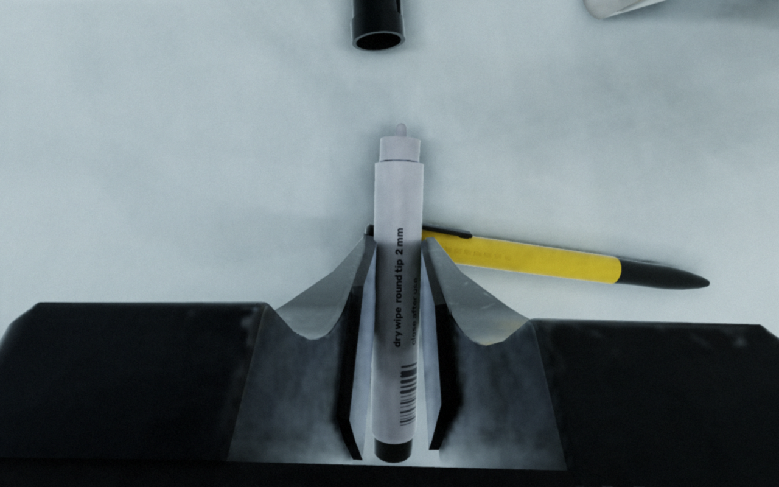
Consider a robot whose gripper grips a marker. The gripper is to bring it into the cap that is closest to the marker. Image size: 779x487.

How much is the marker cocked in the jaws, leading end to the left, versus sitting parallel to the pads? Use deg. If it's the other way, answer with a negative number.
0
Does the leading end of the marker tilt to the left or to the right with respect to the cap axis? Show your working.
Leading end at (401, 122)
50 mm back along its center line: (397, 278)
If it were straight, that would be at (414, 277)
The difference has a component of 16.6 px to the left
At about 3.05 px/mm, that's 16.6 / 3.05 = 5.4 mm
Its rear end leans asin(5.4 / 50) = 6° that way, so its leading end points to the right
Answer: right
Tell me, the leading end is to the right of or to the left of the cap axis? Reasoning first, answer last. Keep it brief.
Leading end at (401, 122), cap at (378, 41)
Gap along the axis ≈ 24.9 mm
Pushed straight in, it lands at (394, 42)
Its miss has a component of 15.7 px to the right
Scale that way ≈ 3.2 px/mm
Offset = 15.7 / 3.2 = 4.9 mm
Answer: right
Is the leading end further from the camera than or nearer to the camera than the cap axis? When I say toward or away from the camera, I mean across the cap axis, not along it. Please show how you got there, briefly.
Leading end at (401, 122), cap at (378, 41)
Gap along the axis ≈ 24.9 mm
Pushed straight in, it lands at (394, 42)
Its miss has a component of 1.8 px further from the camera
Scale that way ≈ 1.18 px/mm
Offset = 1.8 / 1.18 = 1.5 mm
Answer: further
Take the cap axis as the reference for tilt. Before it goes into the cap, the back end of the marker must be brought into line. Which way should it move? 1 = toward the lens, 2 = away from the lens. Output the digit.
2
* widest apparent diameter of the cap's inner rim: 45 px
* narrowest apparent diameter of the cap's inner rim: 17 px
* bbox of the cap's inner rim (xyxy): [356, 33, 401, 50]
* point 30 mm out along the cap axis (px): (387, 139)
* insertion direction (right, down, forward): [-0.09, -0.99, -0.09]
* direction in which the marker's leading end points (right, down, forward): [0.02, -1.00, -0.06]
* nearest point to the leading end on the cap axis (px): (385, 123)
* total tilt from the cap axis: 7°
